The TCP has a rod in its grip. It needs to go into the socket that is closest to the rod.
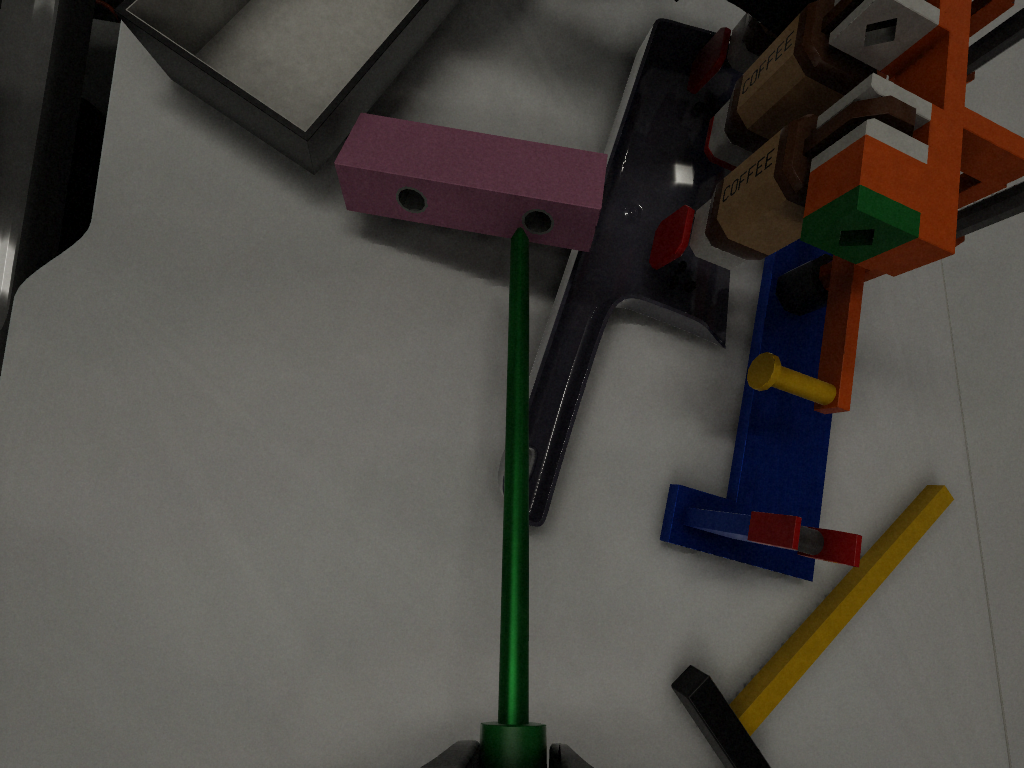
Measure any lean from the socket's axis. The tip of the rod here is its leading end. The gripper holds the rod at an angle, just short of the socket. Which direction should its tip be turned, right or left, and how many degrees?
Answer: Right, 8.6 degrees
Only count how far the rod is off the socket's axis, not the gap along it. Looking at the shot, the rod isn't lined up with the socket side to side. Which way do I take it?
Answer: Right
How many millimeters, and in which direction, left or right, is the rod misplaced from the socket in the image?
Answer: 8.0 mm, left
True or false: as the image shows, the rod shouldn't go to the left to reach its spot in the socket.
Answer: True
